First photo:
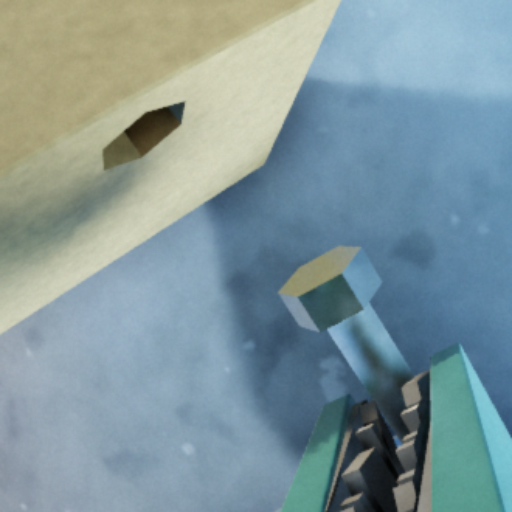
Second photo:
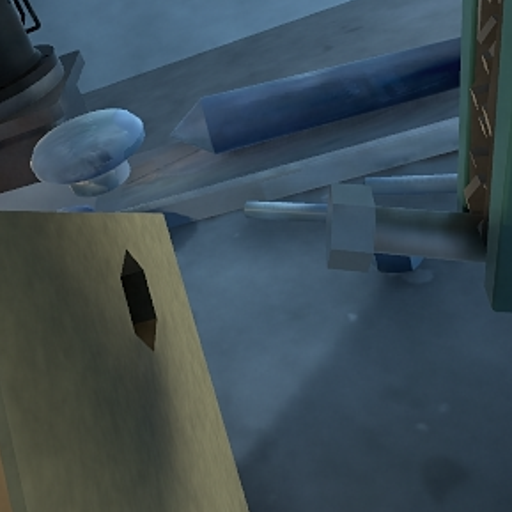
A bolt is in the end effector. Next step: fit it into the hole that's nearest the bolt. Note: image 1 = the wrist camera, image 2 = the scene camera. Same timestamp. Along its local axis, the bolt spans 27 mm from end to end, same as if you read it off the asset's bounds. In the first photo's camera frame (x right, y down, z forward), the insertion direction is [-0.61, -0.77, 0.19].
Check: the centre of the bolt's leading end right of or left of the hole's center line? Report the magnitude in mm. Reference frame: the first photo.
Right, 7.2 mm
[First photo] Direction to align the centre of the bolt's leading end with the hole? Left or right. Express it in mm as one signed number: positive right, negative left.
-7.2
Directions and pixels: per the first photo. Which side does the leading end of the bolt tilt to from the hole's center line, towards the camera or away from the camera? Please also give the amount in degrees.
Towards, 21°
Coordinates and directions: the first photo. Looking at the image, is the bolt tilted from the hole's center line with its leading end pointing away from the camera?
No
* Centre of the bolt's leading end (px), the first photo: (319, 270)
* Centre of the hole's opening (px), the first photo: (143, 136)
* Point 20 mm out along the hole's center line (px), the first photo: (240, 268)
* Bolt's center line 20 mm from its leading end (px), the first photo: (400, 398)
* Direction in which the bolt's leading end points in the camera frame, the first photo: [-0.50, -0.85, -0.15]
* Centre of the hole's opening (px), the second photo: (139, 299)
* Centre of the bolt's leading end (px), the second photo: (328, 225)
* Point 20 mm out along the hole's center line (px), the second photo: (291, 257)
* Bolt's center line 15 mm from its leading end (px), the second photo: (453, 236)
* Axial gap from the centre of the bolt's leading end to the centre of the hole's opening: 25.7 mm
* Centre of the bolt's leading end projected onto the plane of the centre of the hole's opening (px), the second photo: (147, 276)
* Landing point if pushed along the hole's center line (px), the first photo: (190, 101)
